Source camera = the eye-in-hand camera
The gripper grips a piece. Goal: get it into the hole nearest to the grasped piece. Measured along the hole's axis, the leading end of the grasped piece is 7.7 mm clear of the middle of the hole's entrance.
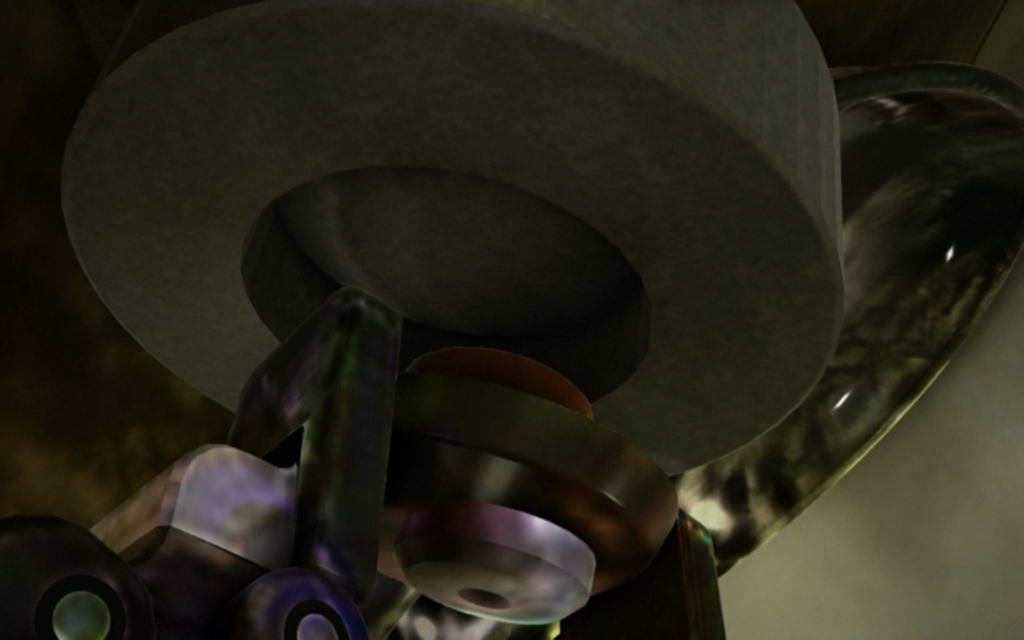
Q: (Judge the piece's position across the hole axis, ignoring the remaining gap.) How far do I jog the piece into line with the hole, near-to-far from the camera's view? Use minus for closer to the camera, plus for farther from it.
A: -4.1 mm
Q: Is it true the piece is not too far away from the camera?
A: No
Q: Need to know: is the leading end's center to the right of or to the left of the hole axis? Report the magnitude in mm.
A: 8.8 mm right
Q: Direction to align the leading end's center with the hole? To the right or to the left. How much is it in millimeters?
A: 8.8 mm left
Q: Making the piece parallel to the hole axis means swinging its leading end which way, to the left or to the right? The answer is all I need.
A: Left
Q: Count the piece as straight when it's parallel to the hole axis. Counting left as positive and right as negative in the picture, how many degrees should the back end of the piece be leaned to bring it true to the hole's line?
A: -4°
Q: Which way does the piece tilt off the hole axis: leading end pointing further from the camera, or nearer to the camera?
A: Nearer
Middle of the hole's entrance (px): (445, 311)
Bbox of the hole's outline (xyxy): [241, 165, 651, 421]
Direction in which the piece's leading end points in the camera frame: [0.22, -0.83, 0.50]
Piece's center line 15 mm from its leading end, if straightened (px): (481, 499)
